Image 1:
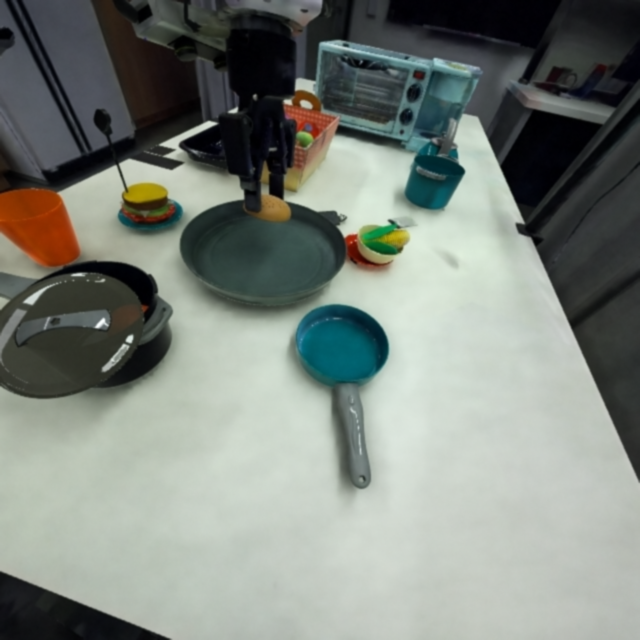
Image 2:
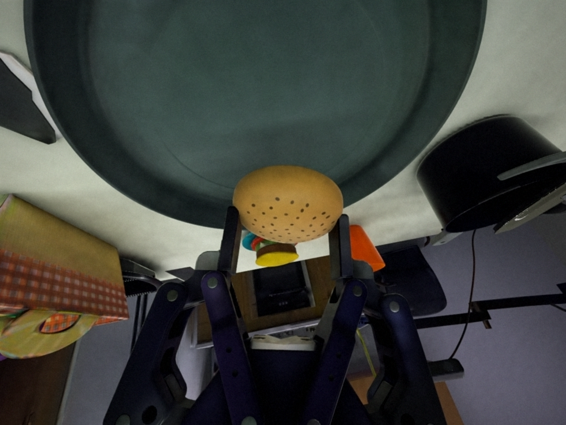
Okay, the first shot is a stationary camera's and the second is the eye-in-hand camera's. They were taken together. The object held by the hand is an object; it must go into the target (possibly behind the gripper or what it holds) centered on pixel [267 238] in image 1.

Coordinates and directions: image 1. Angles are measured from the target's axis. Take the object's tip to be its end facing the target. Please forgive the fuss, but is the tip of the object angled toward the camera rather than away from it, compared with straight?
Yes
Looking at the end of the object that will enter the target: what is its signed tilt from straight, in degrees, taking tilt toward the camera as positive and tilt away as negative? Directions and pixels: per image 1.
11°
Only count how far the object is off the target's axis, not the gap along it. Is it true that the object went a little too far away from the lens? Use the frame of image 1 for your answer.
Yes
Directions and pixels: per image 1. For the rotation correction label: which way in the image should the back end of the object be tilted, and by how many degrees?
Left, 10°
